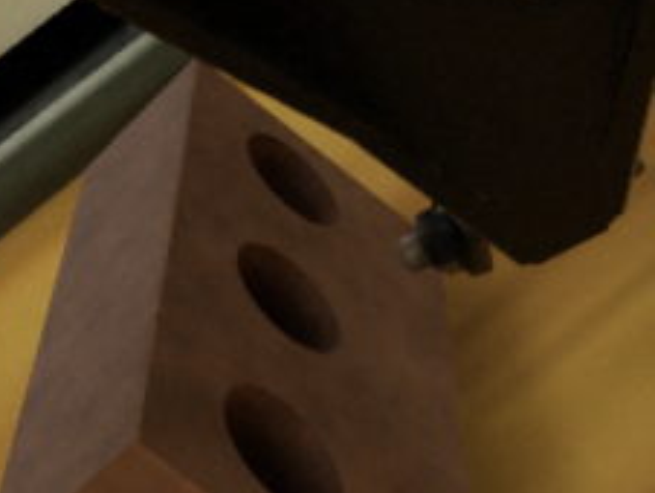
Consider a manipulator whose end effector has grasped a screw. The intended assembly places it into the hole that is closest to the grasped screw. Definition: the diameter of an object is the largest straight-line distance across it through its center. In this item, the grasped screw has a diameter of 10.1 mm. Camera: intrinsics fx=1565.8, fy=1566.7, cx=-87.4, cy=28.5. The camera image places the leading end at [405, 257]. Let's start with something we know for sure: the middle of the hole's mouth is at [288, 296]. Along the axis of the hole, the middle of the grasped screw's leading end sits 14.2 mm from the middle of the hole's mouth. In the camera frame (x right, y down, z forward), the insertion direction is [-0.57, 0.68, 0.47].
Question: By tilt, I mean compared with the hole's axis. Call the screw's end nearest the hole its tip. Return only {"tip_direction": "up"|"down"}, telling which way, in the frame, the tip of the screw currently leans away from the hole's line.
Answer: {"tip_direction": "up"}
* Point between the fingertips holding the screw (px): [632, 177]
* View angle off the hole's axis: 64.5°
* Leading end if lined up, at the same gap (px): [373, 222]
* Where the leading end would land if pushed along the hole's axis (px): [318, 330]
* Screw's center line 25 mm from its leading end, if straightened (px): [576, 112]
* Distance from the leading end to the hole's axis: 5.1 mm
